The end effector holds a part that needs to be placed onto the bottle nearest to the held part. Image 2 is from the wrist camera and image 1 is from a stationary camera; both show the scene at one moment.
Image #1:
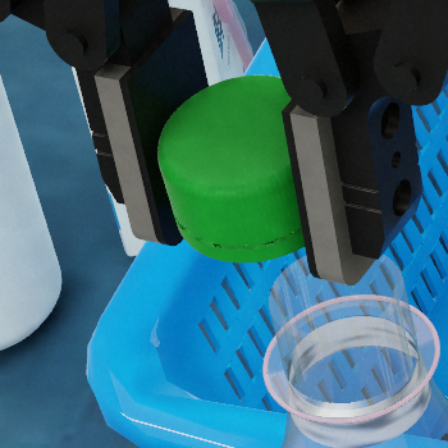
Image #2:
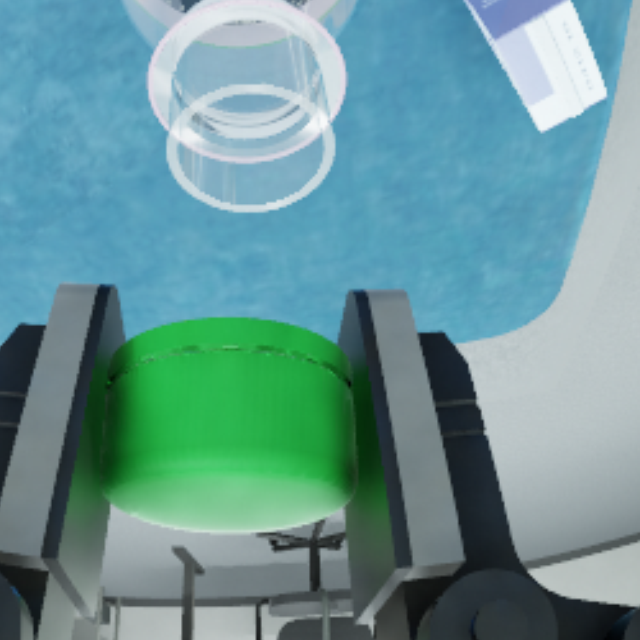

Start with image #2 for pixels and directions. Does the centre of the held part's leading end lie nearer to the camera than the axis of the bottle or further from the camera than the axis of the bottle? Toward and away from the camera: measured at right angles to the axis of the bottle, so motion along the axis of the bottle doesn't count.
Further

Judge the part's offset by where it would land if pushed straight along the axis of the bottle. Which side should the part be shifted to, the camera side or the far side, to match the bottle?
The camera side, 10.3 mm.

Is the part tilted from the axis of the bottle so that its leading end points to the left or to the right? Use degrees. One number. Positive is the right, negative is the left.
1

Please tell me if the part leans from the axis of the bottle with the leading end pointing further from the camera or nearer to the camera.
Nearer

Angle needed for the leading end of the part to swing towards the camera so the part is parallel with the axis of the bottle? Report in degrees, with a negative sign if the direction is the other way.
-3
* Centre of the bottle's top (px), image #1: [335, 293]
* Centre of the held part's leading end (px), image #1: [261, 199]
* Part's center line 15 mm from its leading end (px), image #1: [242, 137]
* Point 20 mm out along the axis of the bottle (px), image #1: [317, 212]
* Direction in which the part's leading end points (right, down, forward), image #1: [0.23, 0.66, 0.71]
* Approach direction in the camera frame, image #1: [0.19, 0.70, 0.69]
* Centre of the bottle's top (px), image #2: [250, 153]
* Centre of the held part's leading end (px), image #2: [229, 379]
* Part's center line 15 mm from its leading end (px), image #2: [228, 491]
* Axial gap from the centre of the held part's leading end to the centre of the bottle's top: 31.3 mm
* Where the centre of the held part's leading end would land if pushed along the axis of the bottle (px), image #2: [228, 203]
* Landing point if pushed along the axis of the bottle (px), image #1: [293, 327]

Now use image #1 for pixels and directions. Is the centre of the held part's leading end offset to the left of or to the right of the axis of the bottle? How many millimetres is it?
Left, 8.9 mm

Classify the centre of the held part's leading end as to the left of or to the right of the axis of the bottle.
Left
